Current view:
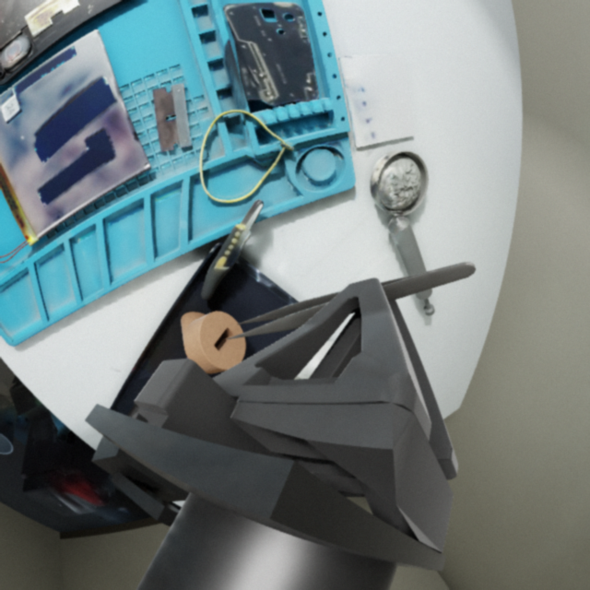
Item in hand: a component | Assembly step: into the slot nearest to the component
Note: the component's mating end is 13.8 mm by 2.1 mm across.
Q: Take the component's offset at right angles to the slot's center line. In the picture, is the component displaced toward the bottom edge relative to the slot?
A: No

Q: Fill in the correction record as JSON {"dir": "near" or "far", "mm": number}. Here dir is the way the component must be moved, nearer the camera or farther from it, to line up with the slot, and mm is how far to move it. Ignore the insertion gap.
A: {"dir": "far", "mm": 8.3}

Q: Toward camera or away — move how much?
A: 8.3 mm away from the camera.

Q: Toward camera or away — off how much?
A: 8.3 mm toward the camera.

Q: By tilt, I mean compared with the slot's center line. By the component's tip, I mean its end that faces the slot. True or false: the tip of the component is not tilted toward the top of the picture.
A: False

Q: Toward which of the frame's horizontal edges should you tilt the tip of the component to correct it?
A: Toward the bottom edge

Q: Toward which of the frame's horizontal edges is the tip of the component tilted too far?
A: Toward the top edge
